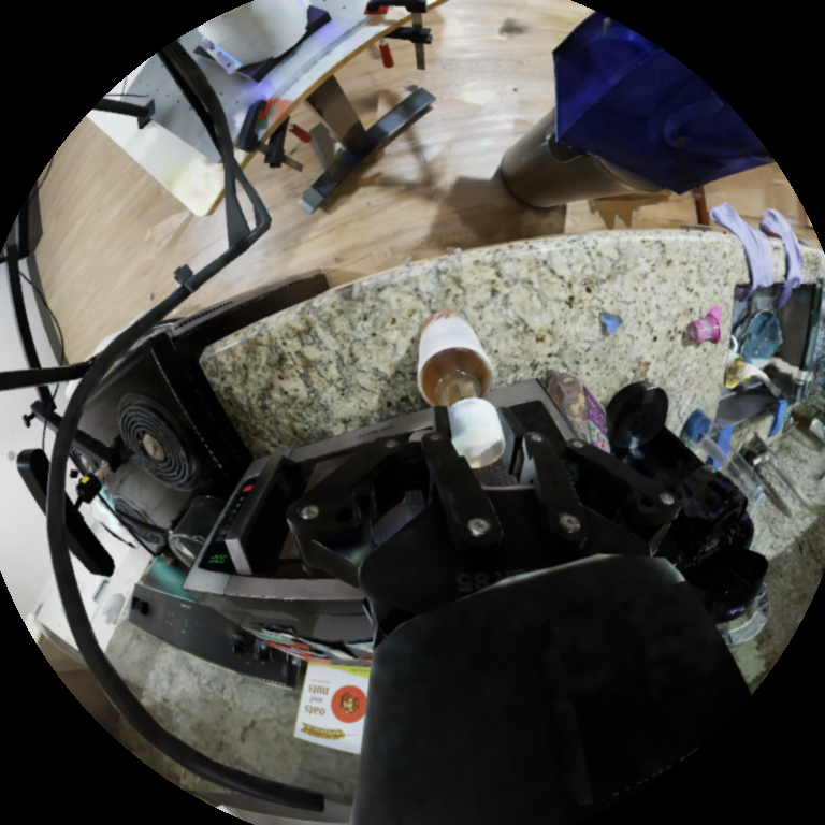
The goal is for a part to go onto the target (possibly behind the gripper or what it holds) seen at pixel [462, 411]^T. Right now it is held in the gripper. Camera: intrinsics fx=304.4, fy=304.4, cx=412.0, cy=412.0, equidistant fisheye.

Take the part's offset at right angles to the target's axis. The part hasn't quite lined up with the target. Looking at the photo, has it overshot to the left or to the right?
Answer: It has overshot to the right.
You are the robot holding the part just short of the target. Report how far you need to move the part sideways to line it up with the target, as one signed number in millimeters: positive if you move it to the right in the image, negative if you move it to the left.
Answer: -4.2 mm
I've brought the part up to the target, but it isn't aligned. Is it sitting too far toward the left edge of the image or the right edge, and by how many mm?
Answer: The right edge, 4.2 mm
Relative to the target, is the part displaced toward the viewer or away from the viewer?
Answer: Toward the viewer
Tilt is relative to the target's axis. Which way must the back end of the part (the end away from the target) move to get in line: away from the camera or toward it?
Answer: Toward it
